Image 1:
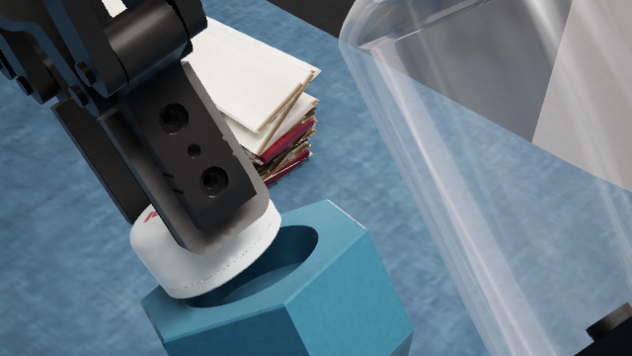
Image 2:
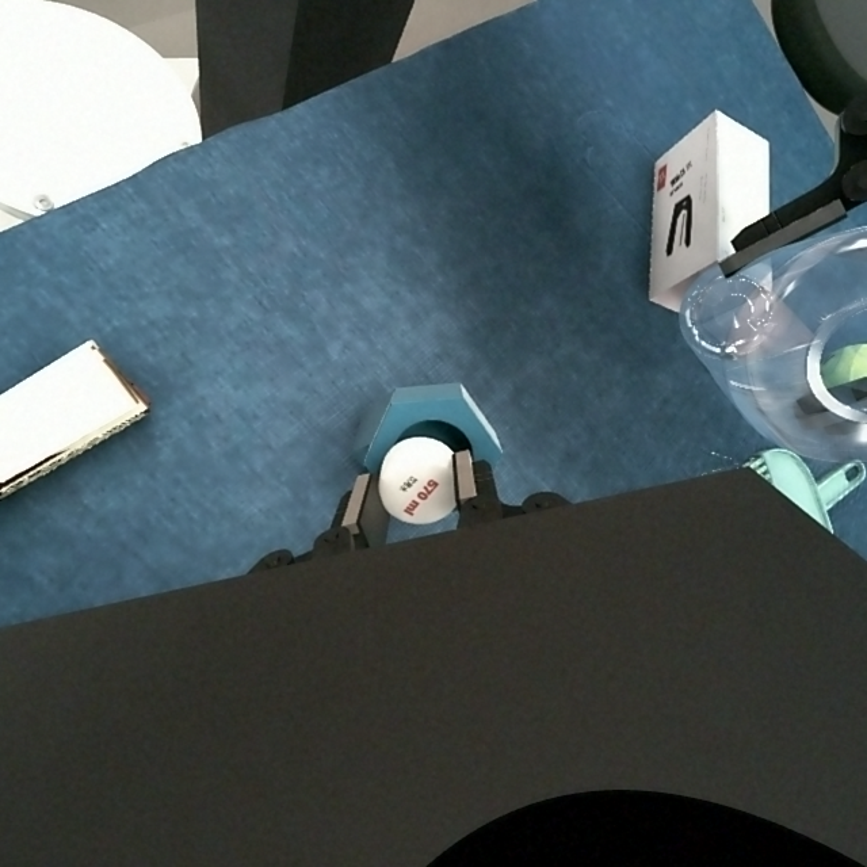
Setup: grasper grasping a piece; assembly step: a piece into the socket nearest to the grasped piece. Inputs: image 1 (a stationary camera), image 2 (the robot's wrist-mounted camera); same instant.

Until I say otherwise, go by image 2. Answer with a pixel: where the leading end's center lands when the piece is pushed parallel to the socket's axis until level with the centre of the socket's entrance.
[421, 468]
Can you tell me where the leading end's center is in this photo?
[420, 470]
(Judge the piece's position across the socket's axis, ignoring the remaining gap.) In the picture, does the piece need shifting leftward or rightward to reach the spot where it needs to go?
It needs shifting rightward.
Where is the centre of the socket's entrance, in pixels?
[432, 459]
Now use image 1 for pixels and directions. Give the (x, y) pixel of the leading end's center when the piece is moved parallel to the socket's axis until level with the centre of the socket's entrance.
[230, 266]
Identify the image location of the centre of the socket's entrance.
[249, 265]
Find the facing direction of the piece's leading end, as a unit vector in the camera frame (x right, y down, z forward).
[0.53, 0.79, 0.32]
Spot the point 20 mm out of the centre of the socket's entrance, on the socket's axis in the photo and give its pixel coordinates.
[212, 191]
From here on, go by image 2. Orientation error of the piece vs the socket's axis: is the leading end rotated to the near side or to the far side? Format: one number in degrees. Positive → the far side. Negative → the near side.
-8.3
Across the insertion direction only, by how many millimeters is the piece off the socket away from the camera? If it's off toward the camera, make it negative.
+4 mm
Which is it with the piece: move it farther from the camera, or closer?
Move it closer to the camera, 4 mm.
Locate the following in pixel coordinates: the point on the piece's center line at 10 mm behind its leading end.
[420, 483]
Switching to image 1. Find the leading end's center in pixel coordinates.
[224, 255]
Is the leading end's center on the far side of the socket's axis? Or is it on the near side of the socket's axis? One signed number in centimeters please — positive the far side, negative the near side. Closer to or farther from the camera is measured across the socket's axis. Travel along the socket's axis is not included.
0.5
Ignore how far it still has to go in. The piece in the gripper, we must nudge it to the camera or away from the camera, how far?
To the camera, 5 mm.
